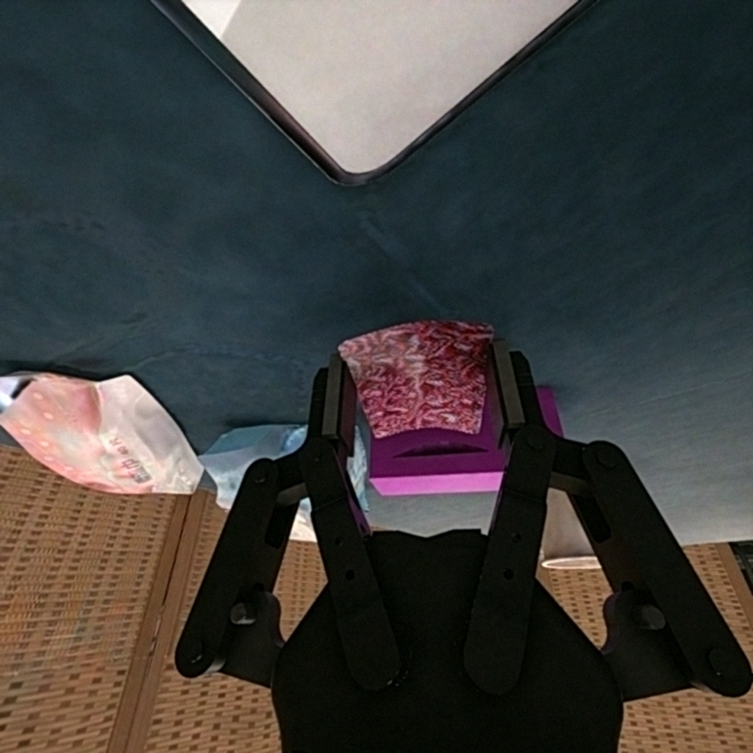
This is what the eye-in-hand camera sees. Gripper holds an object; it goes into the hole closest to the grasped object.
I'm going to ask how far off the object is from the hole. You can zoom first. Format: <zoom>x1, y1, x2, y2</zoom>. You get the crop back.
<zoom>320, 350, 520, 550</zoom>
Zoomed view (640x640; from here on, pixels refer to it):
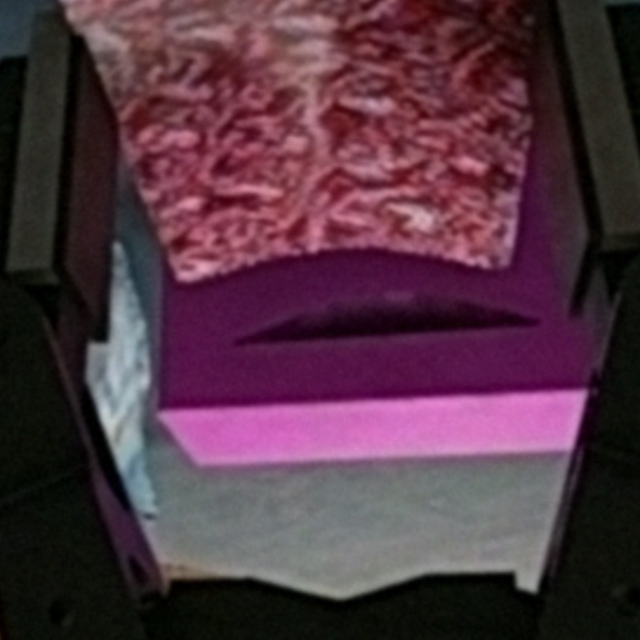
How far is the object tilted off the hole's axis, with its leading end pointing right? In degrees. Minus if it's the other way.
-4
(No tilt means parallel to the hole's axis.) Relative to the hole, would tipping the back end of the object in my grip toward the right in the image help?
No
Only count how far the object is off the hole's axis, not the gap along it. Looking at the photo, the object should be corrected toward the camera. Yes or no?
No
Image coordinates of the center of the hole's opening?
[381, 314]
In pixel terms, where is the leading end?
[340, 261]
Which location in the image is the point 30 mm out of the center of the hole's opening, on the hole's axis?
[366, 249]
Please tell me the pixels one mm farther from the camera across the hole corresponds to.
4.9
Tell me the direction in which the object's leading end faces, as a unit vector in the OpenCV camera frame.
[0.16, 0.54, 0.82]
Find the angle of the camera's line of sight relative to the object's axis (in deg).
25
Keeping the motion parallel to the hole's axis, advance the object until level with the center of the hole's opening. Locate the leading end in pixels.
[359, 326]
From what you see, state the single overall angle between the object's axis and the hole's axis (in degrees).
4
